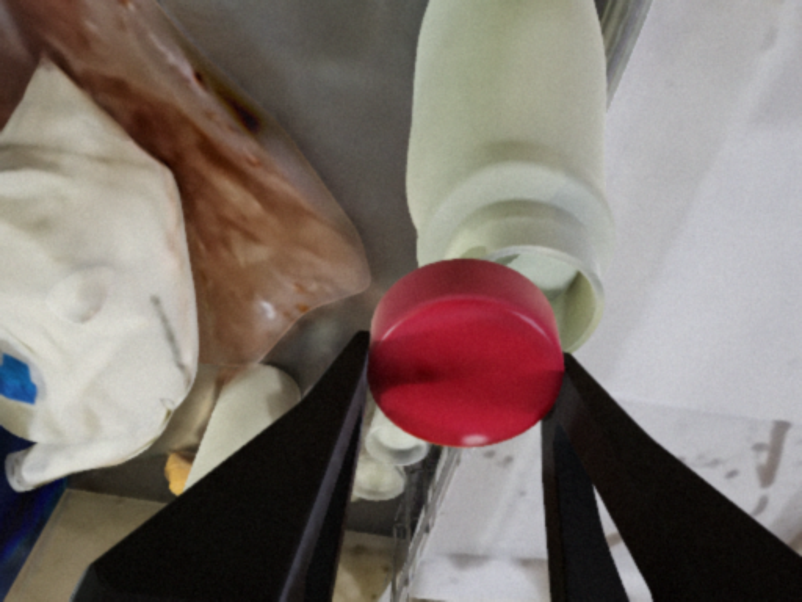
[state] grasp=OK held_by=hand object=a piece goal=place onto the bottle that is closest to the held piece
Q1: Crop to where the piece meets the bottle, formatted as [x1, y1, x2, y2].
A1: [290, 100, 770, 580]
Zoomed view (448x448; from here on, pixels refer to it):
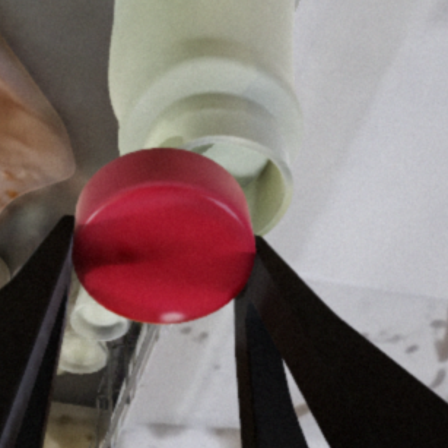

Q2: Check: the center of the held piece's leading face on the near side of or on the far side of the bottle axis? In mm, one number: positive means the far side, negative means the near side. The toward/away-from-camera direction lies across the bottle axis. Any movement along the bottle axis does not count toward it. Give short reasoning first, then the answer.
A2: Leading end at (161, 221), bottle at (217, 198)
Gap along the axis ≈ 3.5 mm
Pushed straight on, it lands at (160, 211)
Its miss has a component of 9.2 px to the far side
Scale that way ≈ 3.4 px/mm
Offset = 9.2 / 3.4 = 2.7 mm
=> 2.7

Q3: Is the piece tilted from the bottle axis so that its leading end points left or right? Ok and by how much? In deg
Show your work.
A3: Leading end at (161, 221)
10 mm back along its center line: (162, 250)
If it were straight, that would be at (161, 253)
The difference has a component of 0.7 px right
At about 4.78 px/mm, that's 0.7 / 4.78 = 0.1 mm
Its rear end leans asin(0.1 / 10) = 1° that way, so its leading end points left
=> left, 1°

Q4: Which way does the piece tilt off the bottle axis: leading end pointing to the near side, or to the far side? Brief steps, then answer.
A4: Leading end at (161, 221)
10 mm back along its center line: (162, 250)
If it were straight, that would be at (161, 253)
The difference has a component of 2.8 px to the near side
At about 3.44 px/mm, that's 2.8 / 3.44 = 0.8 mm
Its rear end leans asin(0.8 / 10) = 5° that way, so its leading end points to the far side
=> far side

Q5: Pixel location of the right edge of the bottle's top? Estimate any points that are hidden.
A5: (294, 192)

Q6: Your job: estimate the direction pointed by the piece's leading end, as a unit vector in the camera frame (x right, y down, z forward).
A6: [0.06, -0.55, 0.83]

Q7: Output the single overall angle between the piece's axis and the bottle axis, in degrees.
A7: 5°
